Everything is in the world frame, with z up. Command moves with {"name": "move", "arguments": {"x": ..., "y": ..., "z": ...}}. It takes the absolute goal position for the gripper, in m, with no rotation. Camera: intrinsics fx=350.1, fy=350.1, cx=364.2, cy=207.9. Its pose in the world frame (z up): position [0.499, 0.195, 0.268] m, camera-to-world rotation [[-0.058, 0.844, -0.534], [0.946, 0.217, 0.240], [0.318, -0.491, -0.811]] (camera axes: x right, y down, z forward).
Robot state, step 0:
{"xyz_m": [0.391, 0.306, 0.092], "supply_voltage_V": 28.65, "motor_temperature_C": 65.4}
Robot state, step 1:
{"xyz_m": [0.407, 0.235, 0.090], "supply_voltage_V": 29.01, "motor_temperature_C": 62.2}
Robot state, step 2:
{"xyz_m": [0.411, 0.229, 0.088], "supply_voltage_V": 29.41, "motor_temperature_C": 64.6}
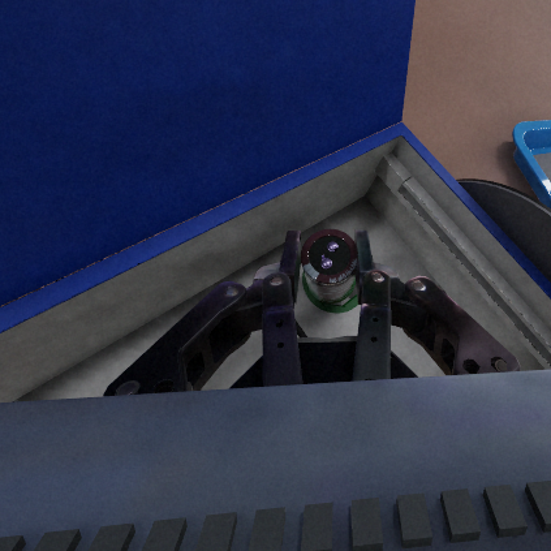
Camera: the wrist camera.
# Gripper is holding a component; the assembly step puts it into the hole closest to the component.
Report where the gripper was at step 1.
[0.407, 0.235, 0.090]
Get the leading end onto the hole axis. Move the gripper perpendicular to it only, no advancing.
{"name": "move", "arguments": {"x": 0.408, "y": 0.233, "z": 0.088}}
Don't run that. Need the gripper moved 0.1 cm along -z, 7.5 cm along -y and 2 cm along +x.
{"name": "move", "arguments": {"x": 0.431, "y": 0.154, "z": 0.087}}
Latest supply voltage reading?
29.41 V
